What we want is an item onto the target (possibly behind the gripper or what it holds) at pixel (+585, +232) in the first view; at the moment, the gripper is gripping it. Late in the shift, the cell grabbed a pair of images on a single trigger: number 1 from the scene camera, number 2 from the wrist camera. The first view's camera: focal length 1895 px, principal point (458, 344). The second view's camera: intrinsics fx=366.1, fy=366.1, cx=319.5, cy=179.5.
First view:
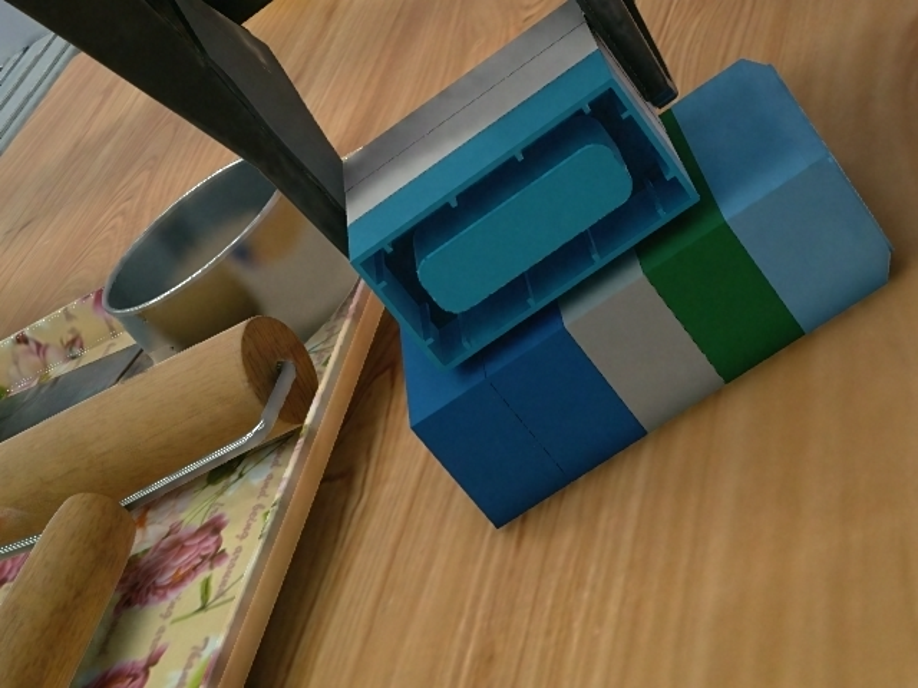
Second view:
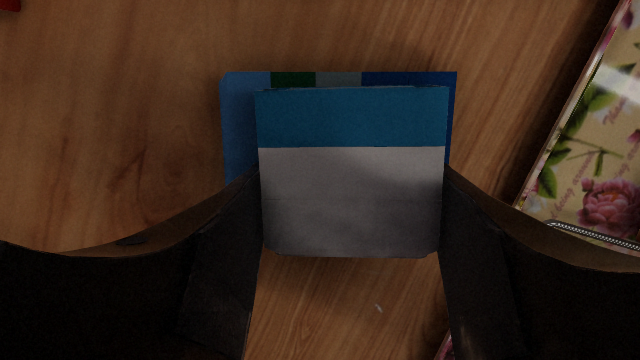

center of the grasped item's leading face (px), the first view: (552, 232)
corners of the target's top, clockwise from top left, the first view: (394, 291), (747, 52), (816, 161), (408, 429)
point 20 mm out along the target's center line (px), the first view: (533, 163)
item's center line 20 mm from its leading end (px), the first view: (499, 163)
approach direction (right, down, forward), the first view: [0.58, 0.70, 0.42]
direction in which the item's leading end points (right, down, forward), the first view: [0.58, 0.71, 0.40]
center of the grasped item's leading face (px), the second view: (350, 157)
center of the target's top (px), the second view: (336, 148)
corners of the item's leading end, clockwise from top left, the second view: (272, 87), (430, 84), (422, 222), (280, 220)
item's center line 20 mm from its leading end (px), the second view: (349, 168)
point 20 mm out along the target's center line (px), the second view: (333, 156)
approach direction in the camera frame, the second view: [0.09, -0.25, 0.96]
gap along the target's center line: 2.7 mm
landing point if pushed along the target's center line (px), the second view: (350, 156)
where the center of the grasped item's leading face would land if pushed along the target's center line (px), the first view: (559, 241)
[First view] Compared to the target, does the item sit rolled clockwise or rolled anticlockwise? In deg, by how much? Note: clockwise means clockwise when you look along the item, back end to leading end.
1.2° anticlockwise
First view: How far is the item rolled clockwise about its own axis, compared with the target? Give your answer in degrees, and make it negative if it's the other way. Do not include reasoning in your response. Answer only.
-1.2
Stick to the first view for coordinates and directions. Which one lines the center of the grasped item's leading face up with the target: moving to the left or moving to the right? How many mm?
5.7 mm right
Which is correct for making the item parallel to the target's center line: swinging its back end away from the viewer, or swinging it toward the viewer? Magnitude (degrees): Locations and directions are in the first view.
1.3° toward
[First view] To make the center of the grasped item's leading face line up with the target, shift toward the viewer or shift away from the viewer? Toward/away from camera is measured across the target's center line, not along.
toward
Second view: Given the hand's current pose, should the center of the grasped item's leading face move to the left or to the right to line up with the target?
left
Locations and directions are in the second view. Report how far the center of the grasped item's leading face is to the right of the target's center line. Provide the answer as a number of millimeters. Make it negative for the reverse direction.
6.3
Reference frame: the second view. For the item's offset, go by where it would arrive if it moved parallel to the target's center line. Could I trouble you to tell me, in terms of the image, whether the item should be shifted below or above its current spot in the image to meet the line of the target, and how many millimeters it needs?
Above, 3.5 mm
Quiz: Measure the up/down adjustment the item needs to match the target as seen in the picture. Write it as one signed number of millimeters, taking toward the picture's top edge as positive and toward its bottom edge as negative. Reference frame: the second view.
+3.5 mm
